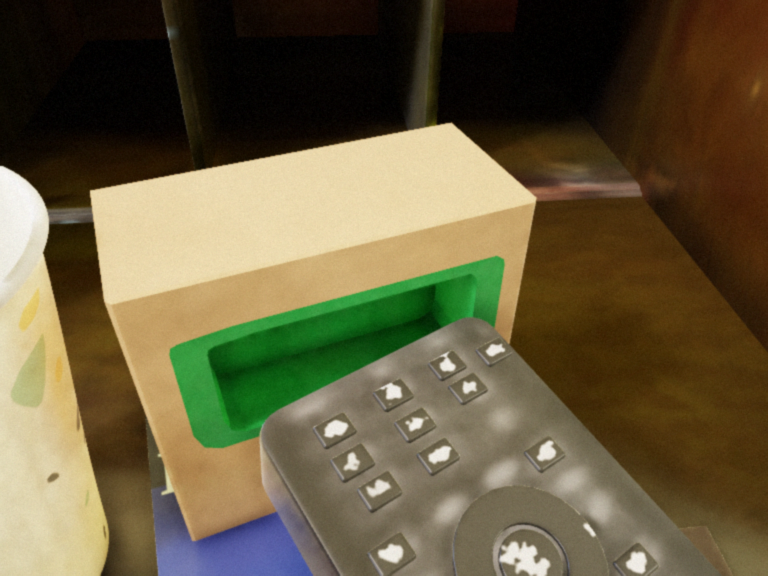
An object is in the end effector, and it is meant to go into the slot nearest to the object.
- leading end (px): (368, 388)
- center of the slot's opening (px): (353, 354)
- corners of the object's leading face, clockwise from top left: (258, 416), (471, 310), (450, 367), (261, 469)
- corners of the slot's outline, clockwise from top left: (205, 345), (478, 271), (467, 360), (227, 437)
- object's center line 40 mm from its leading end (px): (483, 545)
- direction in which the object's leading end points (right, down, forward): [-0.56, -0.67, 0.49]
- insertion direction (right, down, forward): [-0.39, -0.59, 0.71]
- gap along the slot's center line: 7.0 mm
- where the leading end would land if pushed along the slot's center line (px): (357, 367)
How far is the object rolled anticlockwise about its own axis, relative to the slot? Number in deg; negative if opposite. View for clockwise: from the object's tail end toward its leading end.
-1
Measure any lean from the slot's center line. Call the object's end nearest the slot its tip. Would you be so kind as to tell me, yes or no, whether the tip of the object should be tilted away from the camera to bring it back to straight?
Yes
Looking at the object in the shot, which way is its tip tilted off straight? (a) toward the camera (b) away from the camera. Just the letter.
a
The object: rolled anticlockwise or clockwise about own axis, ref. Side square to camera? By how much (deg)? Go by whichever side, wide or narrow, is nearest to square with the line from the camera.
clockwise, 23°
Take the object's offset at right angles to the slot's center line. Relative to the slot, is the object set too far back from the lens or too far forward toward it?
Too far back from the lens, 4.5 mm.
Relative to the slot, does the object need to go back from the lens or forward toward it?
Forward toward the lens, 4.5 mm.
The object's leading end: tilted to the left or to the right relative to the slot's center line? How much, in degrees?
left, 8°
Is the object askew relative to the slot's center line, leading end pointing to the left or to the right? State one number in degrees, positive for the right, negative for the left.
-8
